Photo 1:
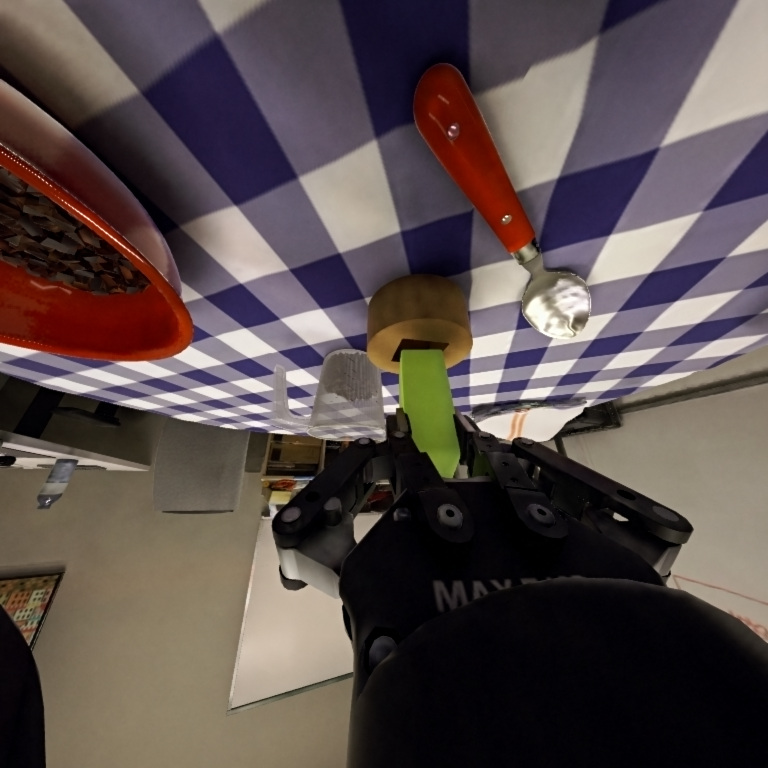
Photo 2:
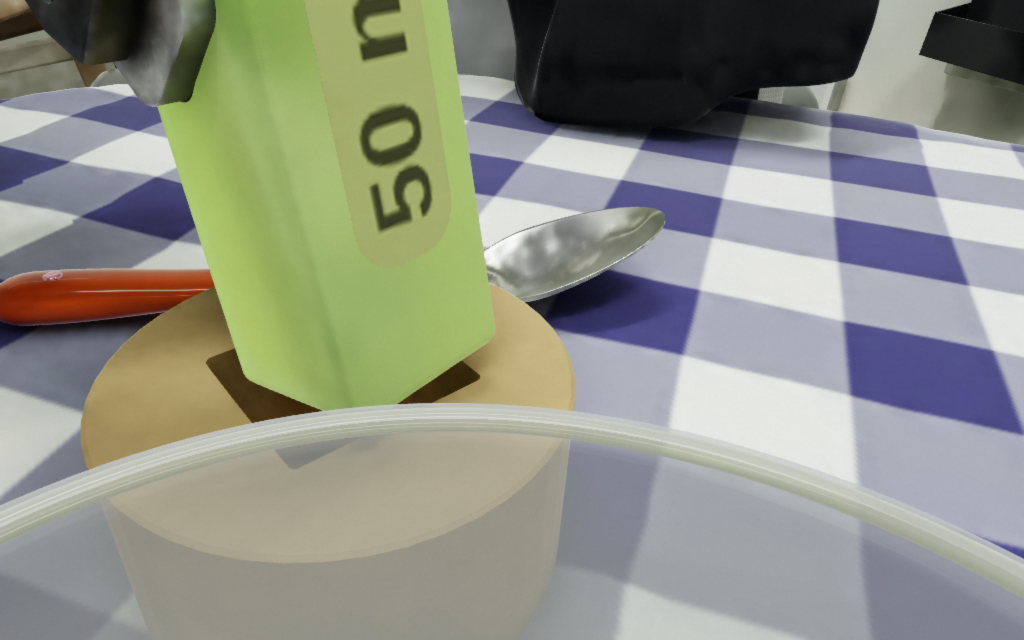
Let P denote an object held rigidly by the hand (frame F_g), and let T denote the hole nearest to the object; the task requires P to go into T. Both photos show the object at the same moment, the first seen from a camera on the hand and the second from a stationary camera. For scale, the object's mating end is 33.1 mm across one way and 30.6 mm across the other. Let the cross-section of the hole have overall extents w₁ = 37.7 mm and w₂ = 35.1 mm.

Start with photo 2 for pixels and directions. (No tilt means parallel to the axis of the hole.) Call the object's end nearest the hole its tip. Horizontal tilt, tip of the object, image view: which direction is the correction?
Left
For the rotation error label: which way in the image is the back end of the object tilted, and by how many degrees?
Left, 7°
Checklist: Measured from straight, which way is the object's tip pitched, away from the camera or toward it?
The tip is pitched 9° toward the camera.
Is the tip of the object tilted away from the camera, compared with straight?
No
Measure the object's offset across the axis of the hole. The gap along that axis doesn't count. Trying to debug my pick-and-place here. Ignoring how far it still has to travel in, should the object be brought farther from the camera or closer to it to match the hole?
Farther
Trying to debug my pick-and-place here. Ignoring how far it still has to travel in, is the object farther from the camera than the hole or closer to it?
Closer
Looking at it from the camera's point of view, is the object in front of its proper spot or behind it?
front
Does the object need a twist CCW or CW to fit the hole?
It needs an 11° twist CW.
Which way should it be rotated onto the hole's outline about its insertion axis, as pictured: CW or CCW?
CW
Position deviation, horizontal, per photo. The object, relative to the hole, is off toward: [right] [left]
Right
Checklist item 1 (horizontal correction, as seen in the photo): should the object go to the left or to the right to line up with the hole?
Left
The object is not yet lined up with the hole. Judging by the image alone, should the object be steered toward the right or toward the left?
Toward the left
